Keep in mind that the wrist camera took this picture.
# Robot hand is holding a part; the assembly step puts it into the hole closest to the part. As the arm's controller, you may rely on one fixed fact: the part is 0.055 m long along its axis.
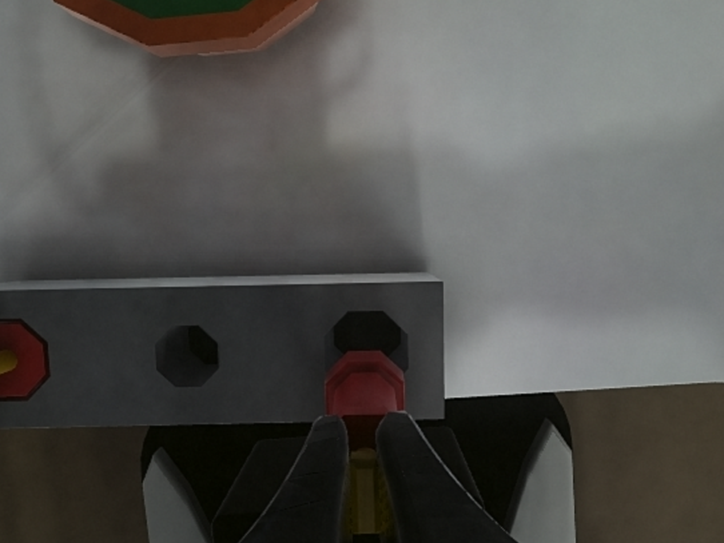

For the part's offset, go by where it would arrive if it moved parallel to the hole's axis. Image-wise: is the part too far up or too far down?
Too far down

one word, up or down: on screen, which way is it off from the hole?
down

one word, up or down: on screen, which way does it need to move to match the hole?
up

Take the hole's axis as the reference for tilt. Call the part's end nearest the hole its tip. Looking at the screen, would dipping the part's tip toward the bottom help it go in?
Yes

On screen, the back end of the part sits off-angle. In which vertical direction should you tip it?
Up
